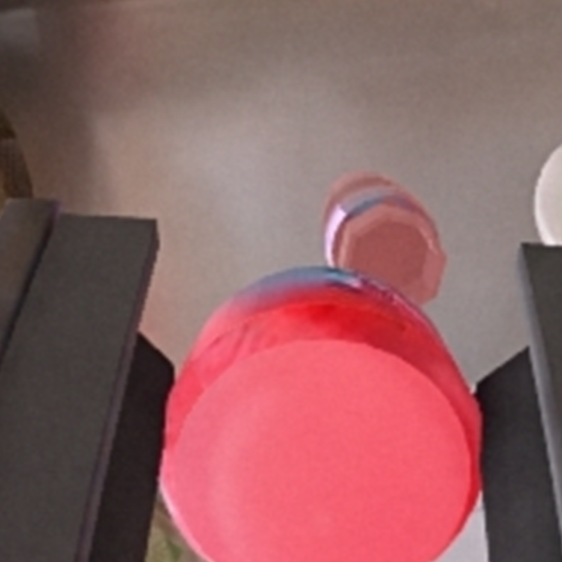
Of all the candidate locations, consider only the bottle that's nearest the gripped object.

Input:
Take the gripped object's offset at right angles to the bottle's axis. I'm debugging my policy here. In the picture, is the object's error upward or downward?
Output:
Upward
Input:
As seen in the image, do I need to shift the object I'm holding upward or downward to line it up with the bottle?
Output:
downward
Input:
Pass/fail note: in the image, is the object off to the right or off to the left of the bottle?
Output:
Off to the left
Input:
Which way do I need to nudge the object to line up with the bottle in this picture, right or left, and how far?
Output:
Right, 17.9 mm
